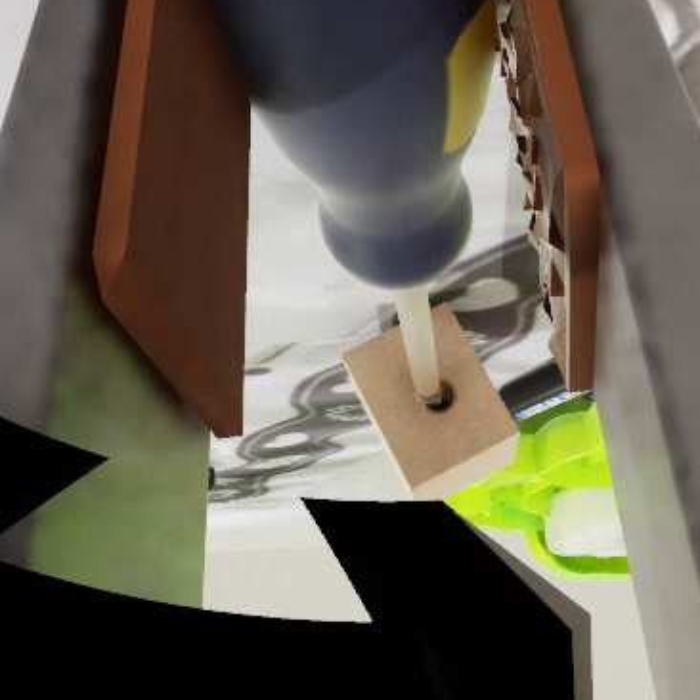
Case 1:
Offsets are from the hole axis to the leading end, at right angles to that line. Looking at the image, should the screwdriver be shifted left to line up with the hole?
No
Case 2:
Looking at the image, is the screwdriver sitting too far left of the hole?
Yes
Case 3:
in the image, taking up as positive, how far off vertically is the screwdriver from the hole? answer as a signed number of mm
-1.9 mm
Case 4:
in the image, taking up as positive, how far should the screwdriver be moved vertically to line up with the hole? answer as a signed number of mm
+1.9 mm
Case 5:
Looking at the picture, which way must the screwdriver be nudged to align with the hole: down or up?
Up
